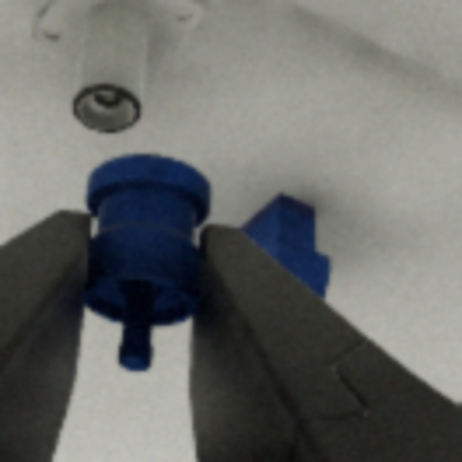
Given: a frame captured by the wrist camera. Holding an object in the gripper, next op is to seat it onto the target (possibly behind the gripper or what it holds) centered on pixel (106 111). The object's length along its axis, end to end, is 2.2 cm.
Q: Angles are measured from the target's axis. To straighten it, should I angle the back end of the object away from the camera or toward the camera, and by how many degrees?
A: Toward the camera, 9.8 degrees
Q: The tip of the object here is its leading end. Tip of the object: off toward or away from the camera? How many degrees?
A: Toward, 9.8°
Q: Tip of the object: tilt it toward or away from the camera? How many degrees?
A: Away, 9.8°
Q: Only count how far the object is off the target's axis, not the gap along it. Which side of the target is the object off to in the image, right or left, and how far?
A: Right, 6 mm
